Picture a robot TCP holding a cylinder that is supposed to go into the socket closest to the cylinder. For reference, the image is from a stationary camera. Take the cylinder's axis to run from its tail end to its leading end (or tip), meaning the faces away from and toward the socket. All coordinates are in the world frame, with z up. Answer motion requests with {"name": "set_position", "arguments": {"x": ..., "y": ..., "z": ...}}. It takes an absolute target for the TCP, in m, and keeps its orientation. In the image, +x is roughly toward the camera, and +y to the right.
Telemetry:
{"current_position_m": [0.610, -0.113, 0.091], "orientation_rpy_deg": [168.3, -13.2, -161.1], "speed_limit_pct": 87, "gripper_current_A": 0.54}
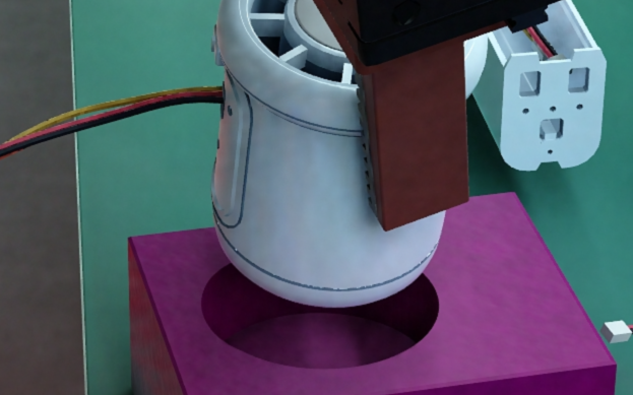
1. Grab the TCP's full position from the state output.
[0.610, -0.113, 0.091]

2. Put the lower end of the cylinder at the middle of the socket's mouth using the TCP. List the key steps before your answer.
Now at [0.610, -0.113, 0.091]
Move by [0.008, -0.001, -0.013]
x: 0.610 + 0.008 = 0.618
y: -0.113 - 0.001 = -0.114
z: 0.091 - 0.013 = 0.078
So: {"name": "set_position", "arguments": {"x": 0.618, "y": -0.114, "z": 0.078}}
